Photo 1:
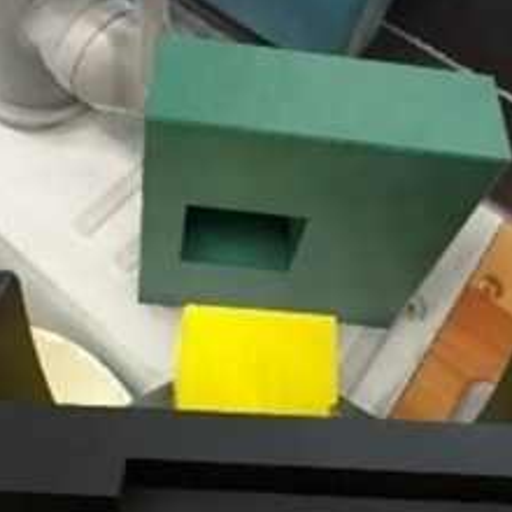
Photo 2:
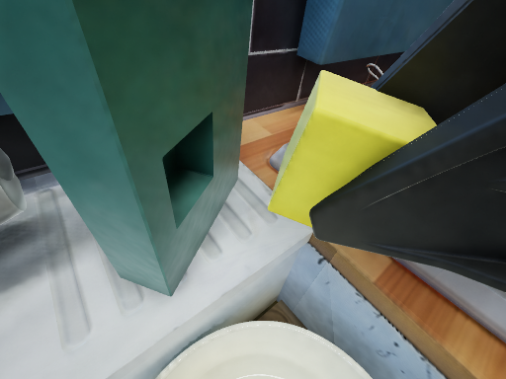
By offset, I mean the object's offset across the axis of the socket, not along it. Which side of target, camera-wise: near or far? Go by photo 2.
Near.
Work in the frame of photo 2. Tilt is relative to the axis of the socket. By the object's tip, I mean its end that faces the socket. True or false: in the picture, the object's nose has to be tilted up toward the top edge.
False
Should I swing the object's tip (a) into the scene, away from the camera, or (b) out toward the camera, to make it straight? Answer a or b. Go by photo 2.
a
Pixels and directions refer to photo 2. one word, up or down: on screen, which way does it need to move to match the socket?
down
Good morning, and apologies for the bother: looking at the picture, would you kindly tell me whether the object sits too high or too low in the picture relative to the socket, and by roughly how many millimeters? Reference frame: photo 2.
Too high, by 17 mm
